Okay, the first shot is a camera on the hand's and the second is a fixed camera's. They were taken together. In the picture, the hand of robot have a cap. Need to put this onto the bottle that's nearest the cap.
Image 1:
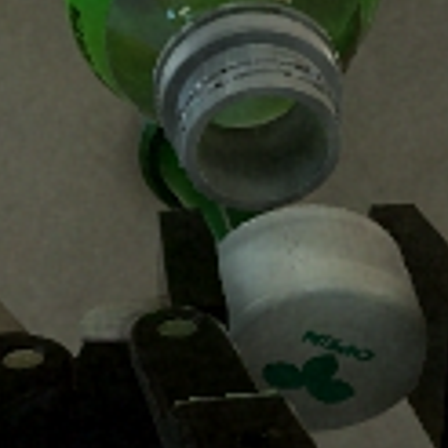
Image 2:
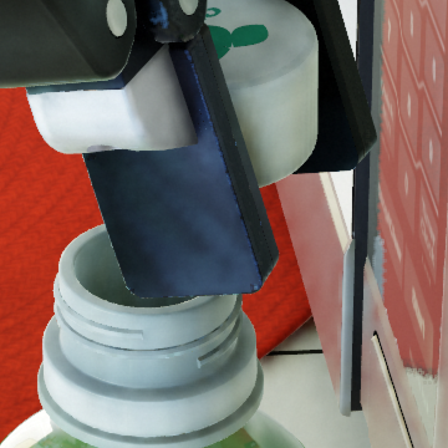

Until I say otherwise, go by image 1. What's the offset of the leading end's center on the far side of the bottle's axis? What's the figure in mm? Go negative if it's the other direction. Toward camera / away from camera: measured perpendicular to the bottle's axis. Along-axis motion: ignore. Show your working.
Image 1: leading end at x=299, y=278, bottle at x=262, y=151
Image 2: leading end at x=208, y=141, bottle at x=147, y=264
Let g be the gap along the axis, d the offset away from image 1's camera, and s the offset to the right in image 1
s ≈ 1.0 mm
In image 1 it looks 19.6 mm out along the axis: 0.61 g + 0.79 d = 19.6
In image 2 it looks 17.1 mm out along the axis: 0.83 g - 0.11 d + 0.55 s = 17.1
Solving: g = 21.1 mm, d = 8.5 mm
=> 8.5

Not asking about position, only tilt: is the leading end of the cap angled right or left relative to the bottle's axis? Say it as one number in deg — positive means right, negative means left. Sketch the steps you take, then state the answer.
Leading end at x=299, y=278
10 mm back along its center line: x=311, y=327
If it were straight, that would be at x=311, y=328
The difference has a component of 0.3 px right
At about 7.24 px/mm, that's 0.3 / 7.24 = 0.0 mm
Its back end leans asin(0.0 / 10) = 0° that way
=> 0
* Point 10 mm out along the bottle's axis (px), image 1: x=271, y=190
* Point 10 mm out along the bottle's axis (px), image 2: x=147, y=205
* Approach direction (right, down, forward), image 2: [0.04, 0.83, 0.55]
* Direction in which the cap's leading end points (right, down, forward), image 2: [0.04, 0.84, 0.55]
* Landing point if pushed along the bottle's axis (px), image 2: x=208, y=267
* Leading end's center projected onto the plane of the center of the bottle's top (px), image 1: x=278, y=190
